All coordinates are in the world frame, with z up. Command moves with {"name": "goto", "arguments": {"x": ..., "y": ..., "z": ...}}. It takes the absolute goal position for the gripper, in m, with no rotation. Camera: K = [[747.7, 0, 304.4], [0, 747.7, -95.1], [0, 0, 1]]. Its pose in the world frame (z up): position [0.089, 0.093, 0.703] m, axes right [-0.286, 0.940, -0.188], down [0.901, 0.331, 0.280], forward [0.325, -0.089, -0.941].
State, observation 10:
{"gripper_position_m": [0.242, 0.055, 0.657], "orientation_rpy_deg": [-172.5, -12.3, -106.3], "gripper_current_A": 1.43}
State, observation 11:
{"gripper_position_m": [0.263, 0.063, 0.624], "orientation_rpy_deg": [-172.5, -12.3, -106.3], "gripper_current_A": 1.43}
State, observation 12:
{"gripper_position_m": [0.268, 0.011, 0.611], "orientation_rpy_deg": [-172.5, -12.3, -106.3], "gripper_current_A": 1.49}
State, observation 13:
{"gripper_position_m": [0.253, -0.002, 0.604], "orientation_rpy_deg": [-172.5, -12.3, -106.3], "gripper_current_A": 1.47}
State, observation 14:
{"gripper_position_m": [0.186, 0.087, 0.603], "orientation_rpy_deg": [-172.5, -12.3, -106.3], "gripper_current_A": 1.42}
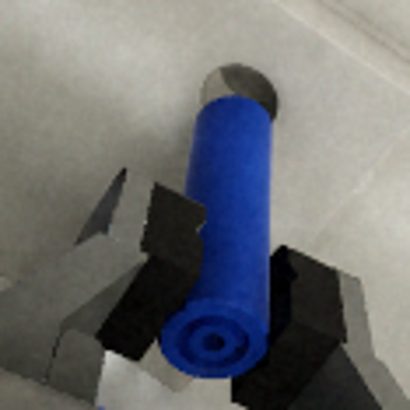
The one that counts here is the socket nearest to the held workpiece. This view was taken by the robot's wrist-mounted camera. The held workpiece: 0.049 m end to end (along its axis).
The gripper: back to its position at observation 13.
{"name": "goto", "arguments": {"x": 0.253, "y": -0.002, "z": 0.604}}
